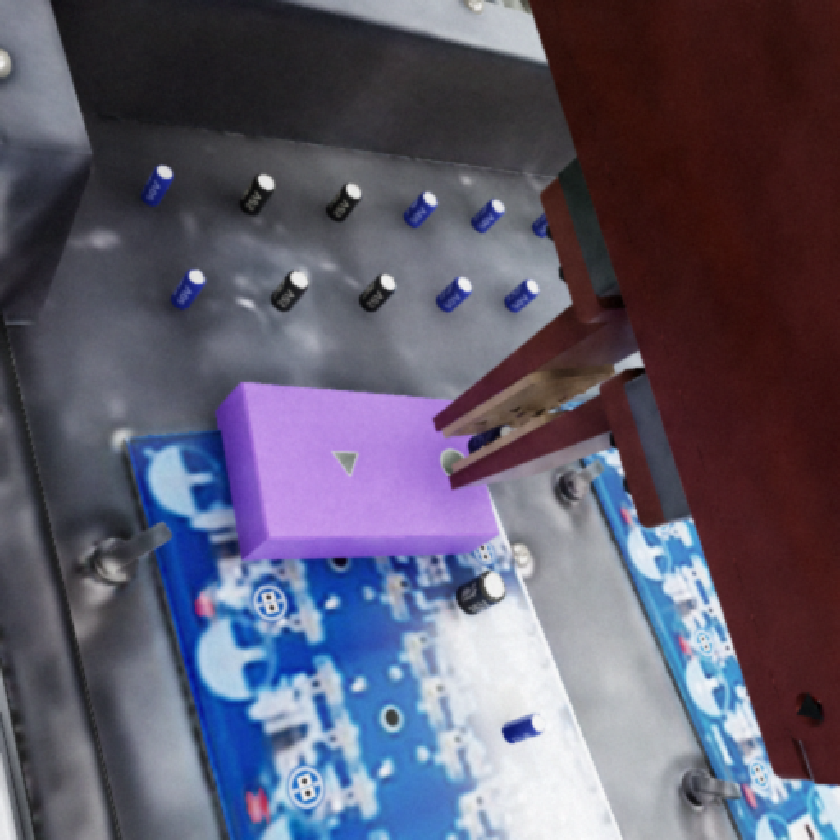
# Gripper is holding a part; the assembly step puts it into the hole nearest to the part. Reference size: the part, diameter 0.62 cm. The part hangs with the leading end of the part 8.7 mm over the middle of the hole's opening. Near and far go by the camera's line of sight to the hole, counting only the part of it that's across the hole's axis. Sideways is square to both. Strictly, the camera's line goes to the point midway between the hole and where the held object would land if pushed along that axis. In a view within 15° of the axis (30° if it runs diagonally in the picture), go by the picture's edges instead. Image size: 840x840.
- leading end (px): [475, 449]
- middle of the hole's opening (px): [454, 464]
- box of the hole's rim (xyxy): [442, 450, 467, 478]
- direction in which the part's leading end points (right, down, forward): [-0.65, 0.32, 0.69]
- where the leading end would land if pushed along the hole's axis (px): [454, 464]
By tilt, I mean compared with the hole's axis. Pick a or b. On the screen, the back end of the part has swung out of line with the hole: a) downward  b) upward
a
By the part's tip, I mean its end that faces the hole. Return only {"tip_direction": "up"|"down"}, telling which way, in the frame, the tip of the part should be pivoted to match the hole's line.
{"tip_direction": "down"}
